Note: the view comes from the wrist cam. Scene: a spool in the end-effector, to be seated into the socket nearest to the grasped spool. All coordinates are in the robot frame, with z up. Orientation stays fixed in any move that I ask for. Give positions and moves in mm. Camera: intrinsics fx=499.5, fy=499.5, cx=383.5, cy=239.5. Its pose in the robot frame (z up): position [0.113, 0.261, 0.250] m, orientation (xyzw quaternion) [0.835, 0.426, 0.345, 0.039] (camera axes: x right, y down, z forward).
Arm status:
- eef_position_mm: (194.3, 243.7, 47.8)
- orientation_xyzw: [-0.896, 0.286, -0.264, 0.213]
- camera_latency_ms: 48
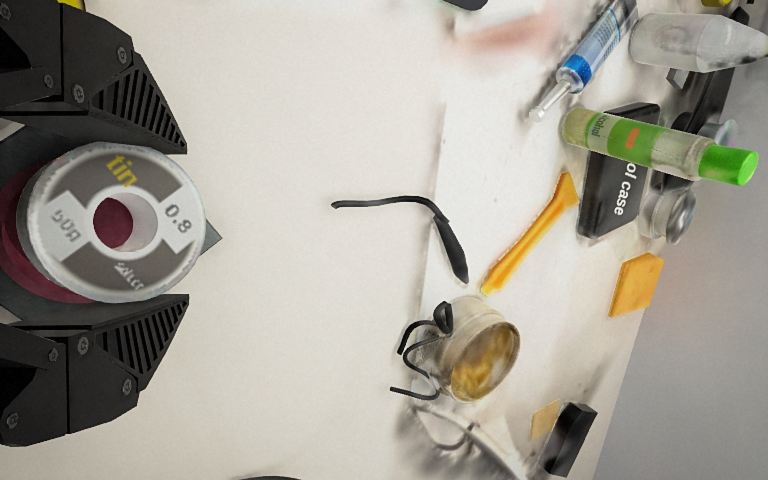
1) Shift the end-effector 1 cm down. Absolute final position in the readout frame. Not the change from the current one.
(194.3, 243.7, 37.8)
